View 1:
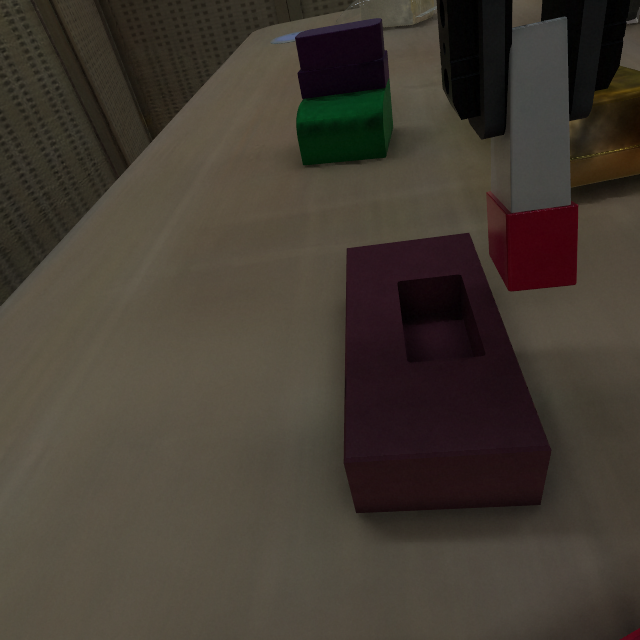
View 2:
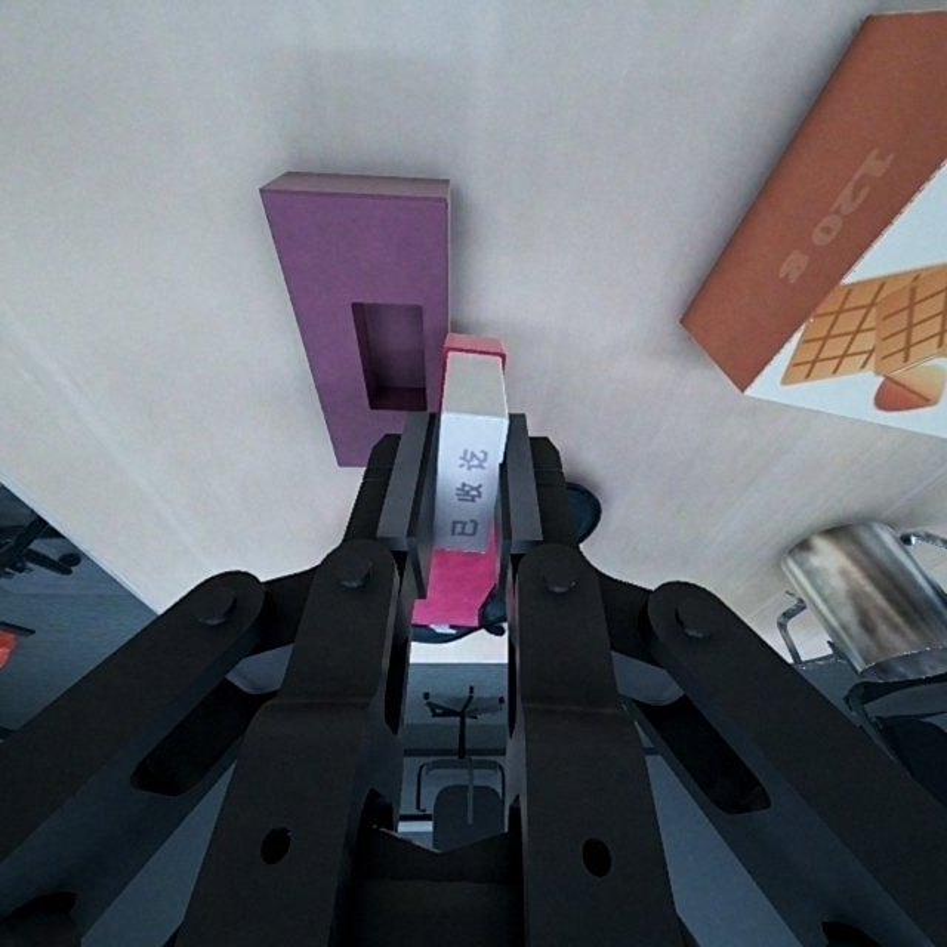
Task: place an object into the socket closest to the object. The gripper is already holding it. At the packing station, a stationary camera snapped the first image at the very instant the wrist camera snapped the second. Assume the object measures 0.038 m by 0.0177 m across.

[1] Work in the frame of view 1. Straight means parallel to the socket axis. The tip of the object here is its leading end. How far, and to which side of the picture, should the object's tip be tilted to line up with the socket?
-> 5° to the left

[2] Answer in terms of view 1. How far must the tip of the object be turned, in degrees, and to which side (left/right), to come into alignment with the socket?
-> 5 degrees, left

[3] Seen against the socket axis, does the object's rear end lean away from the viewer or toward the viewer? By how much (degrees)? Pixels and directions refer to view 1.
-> Away, 16°

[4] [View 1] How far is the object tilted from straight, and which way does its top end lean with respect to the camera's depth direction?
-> 16 degrees, top end away from the camera

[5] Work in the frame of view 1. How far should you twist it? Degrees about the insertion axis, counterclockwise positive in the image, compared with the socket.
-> +4

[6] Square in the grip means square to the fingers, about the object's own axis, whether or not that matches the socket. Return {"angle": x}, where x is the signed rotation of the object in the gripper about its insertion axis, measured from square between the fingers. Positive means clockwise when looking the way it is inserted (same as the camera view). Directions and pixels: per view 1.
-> {"angle": 6}
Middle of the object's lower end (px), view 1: [527, 268]
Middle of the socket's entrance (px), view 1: [436, 314]
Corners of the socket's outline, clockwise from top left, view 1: [397, 281], [460, 274], [486, 355], [407, 362]
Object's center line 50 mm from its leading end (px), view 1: [524, 93]
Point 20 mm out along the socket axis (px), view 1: [435, 265]
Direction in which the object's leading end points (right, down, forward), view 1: [0.17, 0.91, 0.37]
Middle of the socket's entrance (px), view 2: [393, 362]
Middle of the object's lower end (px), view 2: [468, 392]
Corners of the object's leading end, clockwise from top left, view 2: [447, 332], [501, 338], [487, 444], [439, 439]
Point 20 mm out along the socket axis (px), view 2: [385, 394]
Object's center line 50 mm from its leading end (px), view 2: [467, 457]
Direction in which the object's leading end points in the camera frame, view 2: [0.00, -0.49, 0.87]
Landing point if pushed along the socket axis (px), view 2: [468, 368]
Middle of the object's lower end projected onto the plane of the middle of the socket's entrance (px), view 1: [523, 307]
